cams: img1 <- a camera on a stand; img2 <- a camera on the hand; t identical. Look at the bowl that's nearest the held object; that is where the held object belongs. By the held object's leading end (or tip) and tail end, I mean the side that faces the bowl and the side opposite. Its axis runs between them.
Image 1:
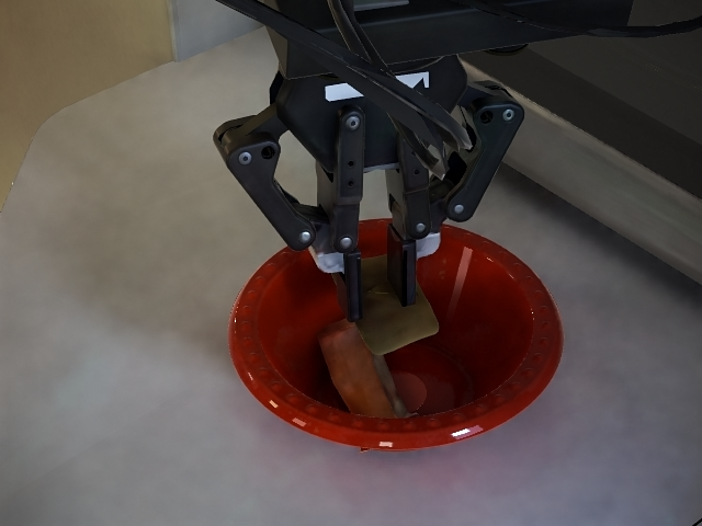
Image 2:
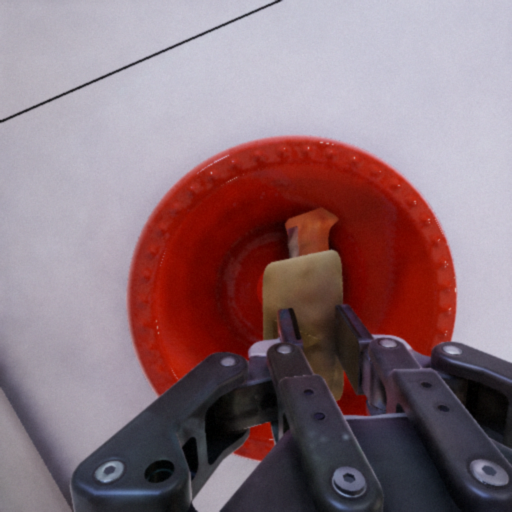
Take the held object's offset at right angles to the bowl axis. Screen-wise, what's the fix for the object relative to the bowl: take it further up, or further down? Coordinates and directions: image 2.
Take it further up on the screen.
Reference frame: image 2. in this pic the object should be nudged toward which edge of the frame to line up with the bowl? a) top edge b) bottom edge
a
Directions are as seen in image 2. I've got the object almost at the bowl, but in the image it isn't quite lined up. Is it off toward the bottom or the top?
bottom
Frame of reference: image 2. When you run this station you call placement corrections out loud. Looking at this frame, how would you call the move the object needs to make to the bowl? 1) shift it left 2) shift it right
1
